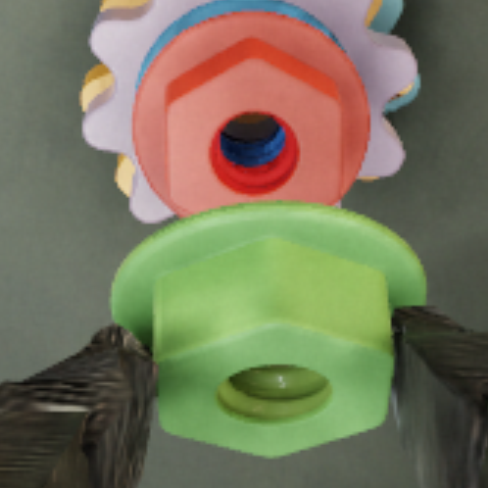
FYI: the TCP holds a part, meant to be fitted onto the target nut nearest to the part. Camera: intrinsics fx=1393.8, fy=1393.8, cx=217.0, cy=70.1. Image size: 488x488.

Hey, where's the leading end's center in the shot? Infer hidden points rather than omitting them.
[267, 291]

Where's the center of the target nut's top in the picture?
[254, 154]

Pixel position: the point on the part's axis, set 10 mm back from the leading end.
[272, 370]

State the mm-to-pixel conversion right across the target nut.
7.3

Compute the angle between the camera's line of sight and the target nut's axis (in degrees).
20 degrees

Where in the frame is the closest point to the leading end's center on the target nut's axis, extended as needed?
[267, 276]

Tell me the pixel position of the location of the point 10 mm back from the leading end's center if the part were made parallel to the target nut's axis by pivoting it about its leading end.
[272, 333]

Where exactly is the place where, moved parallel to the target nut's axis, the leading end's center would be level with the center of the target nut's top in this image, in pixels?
[254, 166]

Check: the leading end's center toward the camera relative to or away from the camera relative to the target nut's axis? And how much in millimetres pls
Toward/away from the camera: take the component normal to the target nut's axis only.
Away, 2 mm

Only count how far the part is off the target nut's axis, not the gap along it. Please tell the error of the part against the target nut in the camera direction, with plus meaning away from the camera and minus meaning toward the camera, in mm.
+2 mm

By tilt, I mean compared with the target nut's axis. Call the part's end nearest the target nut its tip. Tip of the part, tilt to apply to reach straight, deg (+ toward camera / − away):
-30°

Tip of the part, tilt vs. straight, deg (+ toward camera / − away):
30°
